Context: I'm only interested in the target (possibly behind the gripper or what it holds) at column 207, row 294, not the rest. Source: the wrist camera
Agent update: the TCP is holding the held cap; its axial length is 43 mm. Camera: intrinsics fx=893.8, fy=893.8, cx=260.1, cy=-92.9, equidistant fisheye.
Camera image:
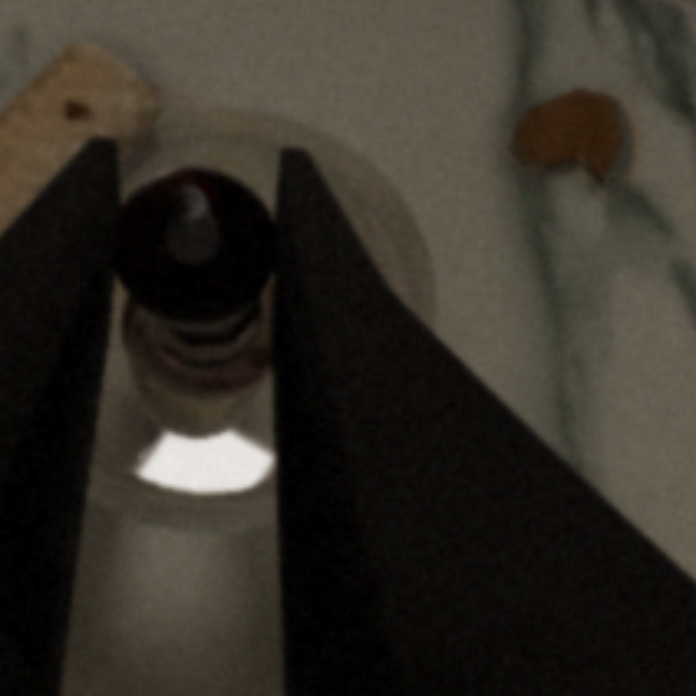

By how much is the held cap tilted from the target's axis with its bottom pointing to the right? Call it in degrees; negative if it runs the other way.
1
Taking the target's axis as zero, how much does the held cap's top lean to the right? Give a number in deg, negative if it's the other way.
-1
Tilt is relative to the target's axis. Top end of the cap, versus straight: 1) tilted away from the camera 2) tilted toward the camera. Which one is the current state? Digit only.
2
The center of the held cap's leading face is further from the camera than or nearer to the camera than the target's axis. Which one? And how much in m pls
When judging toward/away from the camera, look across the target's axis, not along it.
further, 0.0040 m
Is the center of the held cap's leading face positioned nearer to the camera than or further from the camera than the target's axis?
further
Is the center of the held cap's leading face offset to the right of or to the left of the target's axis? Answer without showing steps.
left
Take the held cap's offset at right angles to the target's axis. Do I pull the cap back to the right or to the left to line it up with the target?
right
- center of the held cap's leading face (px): (195, 258)
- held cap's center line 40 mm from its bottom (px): (188, 206)
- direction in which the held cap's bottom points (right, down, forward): [-0.05, 0.50, 0.87]
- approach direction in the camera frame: [-0.07, 0.65, 0.75]
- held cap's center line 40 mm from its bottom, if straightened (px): (200, 131)
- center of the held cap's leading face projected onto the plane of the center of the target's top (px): (195, 267)
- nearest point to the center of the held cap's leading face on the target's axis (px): (208, 286)
